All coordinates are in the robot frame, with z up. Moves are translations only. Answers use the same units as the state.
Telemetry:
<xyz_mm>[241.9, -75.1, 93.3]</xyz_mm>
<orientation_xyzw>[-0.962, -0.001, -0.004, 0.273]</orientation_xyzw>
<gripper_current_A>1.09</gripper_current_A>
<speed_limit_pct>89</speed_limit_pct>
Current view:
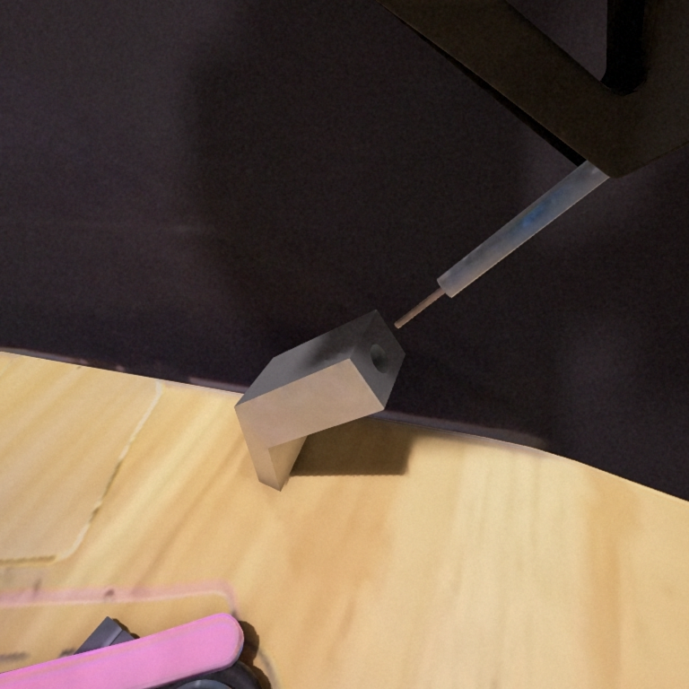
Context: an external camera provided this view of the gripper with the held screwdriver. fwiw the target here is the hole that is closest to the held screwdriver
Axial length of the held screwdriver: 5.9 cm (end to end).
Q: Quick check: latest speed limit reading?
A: 89%
